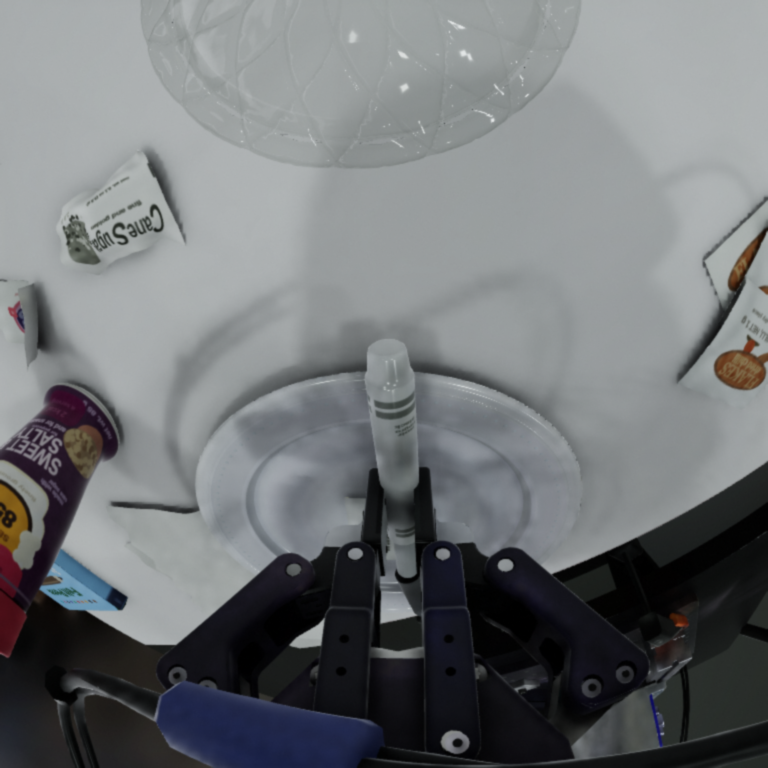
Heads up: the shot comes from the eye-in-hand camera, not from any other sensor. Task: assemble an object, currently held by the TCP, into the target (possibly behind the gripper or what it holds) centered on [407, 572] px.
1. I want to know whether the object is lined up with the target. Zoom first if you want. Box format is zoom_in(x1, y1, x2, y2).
zoom_in(330, 510, 460, 640)
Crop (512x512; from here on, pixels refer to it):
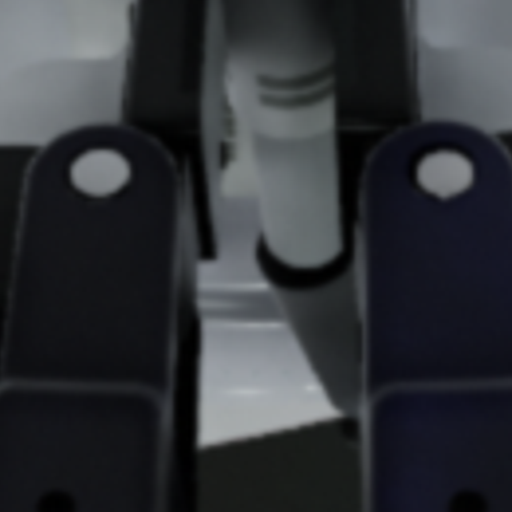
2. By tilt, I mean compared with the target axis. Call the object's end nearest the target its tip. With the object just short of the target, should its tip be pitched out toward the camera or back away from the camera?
Out toward the camera
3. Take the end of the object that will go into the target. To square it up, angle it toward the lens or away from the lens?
Toward the lens
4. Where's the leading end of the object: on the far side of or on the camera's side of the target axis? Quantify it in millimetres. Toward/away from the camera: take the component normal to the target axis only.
Camera's side, 7 mm
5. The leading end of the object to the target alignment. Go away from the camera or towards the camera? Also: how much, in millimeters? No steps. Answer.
Away, 7 mm
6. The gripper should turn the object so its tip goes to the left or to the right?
So the tip goes to the right.
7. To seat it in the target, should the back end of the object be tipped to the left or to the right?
left
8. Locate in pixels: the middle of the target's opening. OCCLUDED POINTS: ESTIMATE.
(306, 246)
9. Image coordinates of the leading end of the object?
(306, 230)
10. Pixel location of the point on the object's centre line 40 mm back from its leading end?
(291, 66)
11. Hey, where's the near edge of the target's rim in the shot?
(324, 284)
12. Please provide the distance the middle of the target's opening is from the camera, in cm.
22.3 cm
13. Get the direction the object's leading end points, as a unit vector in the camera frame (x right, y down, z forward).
[0.09, 0.80, 0.59]
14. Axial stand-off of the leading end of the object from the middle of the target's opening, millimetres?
14 mm
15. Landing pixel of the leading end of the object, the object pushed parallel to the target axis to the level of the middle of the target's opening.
(328, 279)
